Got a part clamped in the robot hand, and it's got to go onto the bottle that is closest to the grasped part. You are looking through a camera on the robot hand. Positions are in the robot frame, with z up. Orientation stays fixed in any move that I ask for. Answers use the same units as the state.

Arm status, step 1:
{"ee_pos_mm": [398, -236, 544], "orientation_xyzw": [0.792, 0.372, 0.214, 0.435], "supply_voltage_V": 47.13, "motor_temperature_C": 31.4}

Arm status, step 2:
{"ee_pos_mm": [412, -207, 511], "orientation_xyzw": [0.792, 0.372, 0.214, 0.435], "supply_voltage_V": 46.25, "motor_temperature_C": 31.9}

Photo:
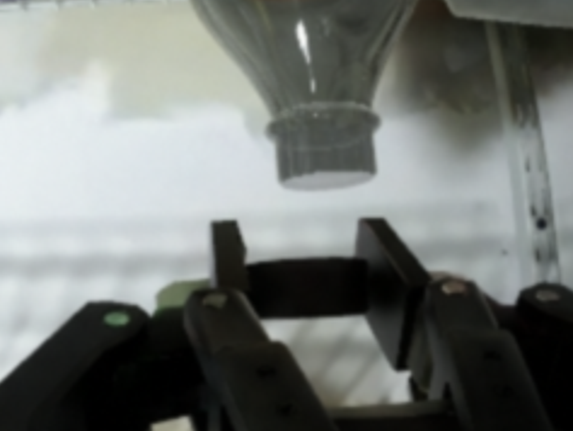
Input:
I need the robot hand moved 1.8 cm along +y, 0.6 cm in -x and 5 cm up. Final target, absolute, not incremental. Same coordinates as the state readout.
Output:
[406, -189, 561]
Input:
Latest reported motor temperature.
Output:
31.9 C
